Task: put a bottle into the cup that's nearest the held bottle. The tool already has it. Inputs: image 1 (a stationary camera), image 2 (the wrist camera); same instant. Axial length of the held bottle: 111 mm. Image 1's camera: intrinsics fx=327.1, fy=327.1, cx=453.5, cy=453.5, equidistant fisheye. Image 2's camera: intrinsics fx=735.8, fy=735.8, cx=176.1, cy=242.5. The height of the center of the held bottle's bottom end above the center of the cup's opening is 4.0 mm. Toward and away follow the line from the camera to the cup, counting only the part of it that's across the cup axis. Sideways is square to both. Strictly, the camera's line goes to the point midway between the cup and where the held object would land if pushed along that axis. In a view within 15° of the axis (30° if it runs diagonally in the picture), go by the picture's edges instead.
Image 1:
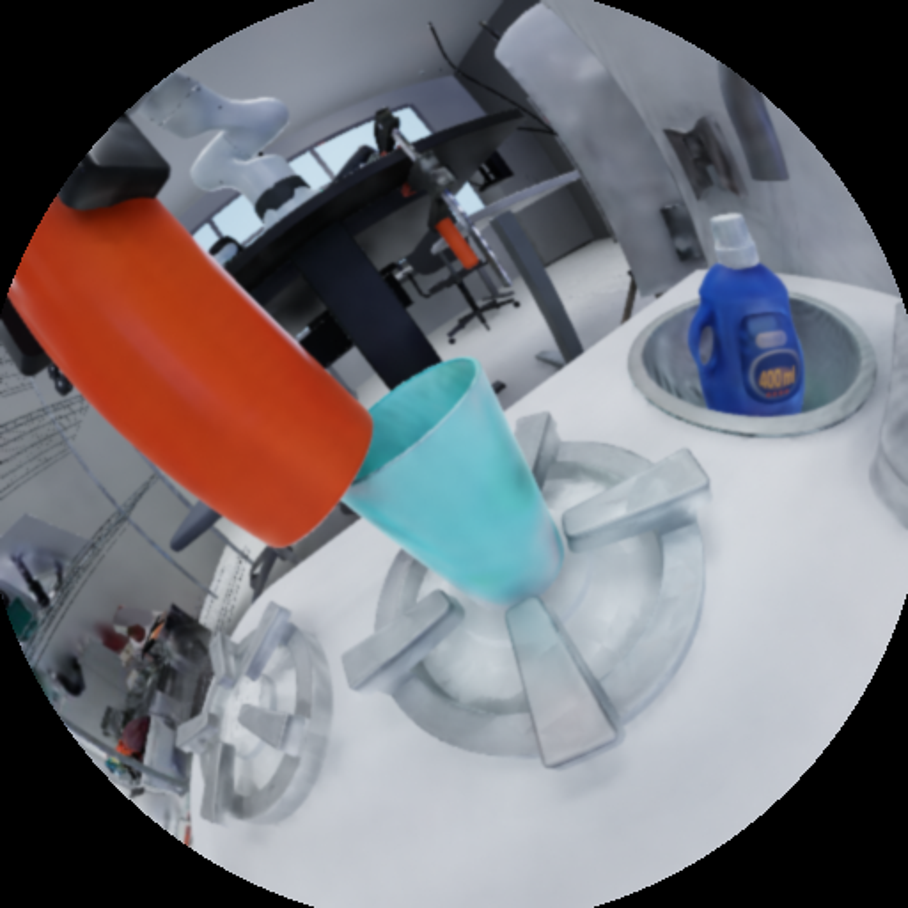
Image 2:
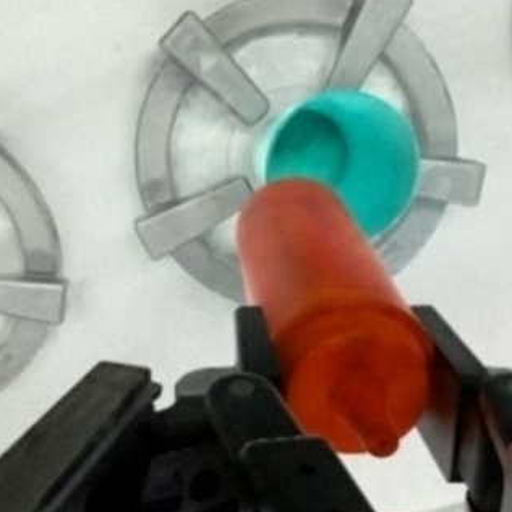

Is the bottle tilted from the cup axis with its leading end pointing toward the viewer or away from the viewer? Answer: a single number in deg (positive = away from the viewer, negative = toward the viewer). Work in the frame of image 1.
6

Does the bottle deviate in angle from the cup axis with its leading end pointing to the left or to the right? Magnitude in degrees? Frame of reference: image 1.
Right, 6°

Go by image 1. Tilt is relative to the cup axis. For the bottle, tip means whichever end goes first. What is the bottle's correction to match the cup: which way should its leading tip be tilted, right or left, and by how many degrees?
Left, 6 degrees

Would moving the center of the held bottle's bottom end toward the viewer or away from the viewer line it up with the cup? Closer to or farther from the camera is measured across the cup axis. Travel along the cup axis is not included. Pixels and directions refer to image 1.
Away

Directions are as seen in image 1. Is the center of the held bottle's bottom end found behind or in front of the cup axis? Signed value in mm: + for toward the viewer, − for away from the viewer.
8
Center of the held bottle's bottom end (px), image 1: (316, 476)
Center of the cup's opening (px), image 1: (394, 415)
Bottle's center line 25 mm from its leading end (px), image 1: (226, 400)
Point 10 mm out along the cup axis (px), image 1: (369, 383)
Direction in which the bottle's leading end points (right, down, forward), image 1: [0.55, 0.60, 0.58]
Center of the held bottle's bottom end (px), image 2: (293, 231)
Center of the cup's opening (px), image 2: (342, 169)
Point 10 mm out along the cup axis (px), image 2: (351, 172)
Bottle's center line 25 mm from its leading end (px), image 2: (304, 259)
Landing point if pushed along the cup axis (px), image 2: (290, 229)
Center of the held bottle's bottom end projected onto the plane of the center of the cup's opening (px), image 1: (328, 489)
